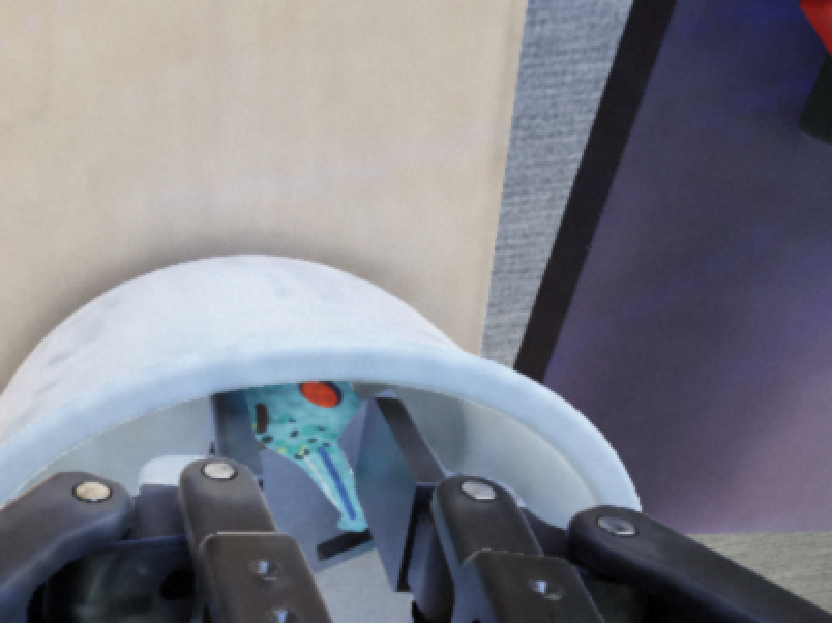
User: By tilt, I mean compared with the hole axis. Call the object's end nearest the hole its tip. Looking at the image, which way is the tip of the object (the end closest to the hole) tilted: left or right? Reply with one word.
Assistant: left
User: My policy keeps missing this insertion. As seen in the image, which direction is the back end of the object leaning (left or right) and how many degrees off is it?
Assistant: Right, 6 degrees
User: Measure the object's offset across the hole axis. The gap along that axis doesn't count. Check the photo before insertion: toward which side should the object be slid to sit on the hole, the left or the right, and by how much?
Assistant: The left, 2.3 mm
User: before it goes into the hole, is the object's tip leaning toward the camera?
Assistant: no
